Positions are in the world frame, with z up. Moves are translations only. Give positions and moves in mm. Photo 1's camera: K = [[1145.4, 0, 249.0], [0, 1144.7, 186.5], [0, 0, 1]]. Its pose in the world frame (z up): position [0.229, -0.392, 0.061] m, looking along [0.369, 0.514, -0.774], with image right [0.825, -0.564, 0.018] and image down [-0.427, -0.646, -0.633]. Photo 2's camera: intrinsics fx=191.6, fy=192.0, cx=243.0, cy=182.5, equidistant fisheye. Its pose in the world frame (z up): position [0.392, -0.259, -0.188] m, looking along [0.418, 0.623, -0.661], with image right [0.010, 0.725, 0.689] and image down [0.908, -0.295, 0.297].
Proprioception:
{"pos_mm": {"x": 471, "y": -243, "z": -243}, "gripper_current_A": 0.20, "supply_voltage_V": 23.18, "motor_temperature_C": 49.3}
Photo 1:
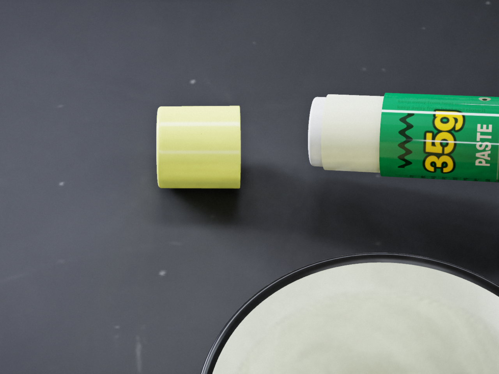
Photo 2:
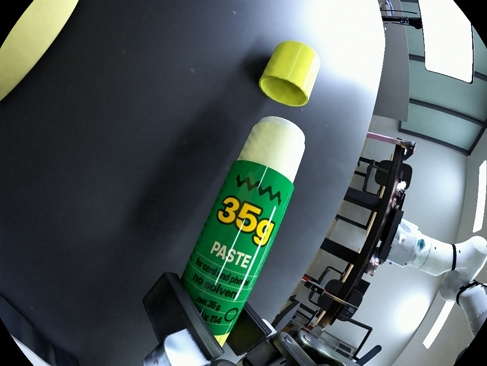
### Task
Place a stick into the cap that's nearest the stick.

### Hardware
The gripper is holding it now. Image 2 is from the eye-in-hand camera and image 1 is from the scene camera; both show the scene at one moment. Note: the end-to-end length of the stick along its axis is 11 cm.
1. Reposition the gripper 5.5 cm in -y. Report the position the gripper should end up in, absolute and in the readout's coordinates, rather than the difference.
{"x": 471, "y": -298, "z": -243}
